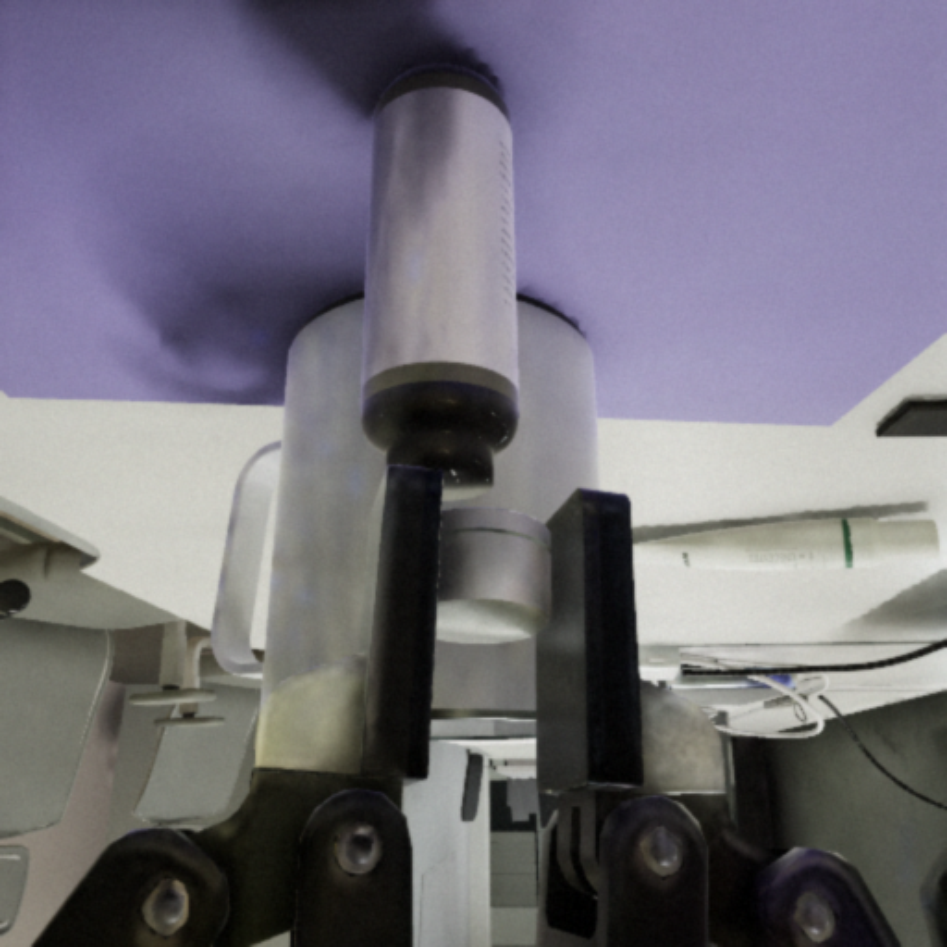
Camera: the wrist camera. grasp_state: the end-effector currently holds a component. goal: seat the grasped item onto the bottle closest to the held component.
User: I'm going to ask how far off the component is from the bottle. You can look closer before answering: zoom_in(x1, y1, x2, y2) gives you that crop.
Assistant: zoom_in(290, 400, 590, 700)
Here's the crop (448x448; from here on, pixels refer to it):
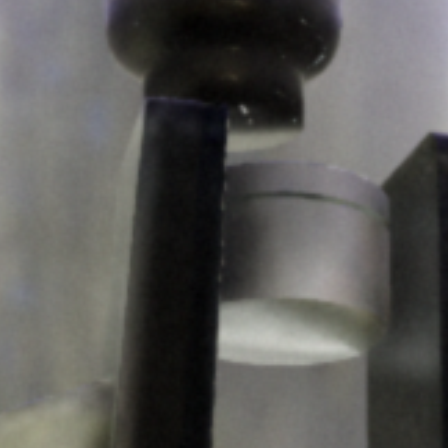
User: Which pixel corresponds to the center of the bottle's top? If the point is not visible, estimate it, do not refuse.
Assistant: (222, 126)
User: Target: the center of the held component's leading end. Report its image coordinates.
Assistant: (281, 205)
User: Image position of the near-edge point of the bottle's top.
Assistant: (220, 97)
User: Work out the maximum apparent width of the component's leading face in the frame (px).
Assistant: 217
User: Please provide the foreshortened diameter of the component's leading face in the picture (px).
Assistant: 86
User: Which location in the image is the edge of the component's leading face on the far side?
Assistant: (279, 244)
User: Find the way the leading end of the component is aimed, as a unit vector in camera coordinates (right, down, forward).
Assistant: [0.01, -0.89, 0.46]
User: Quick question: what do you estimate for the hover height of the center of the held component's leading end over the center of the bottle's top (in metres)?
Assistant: 0.0071
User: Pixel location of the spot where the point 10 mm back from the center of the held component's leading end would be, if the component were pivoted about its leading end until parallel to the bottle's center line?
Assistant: (282, 304)
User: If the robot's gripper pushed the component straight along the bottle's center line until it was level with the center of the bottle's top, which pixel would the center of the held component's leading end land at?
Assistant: (281, 137)
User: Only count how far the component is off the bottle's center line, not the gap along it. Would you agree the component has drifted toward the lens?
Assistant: No
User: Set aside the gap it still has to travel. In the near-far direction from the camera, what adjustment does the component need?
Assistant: Move it nearer the camera.
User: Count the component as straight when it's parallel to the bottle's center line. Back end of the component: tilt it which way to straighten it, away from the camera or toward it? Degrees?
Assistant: Away from the camera, 7°
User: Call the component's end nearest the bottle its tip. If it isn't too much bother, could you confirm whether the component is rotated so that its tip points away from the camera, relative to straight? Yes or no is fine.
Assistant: Yes
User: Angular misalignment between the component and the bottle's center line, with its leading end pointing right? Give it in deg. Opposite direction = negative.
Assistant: 1
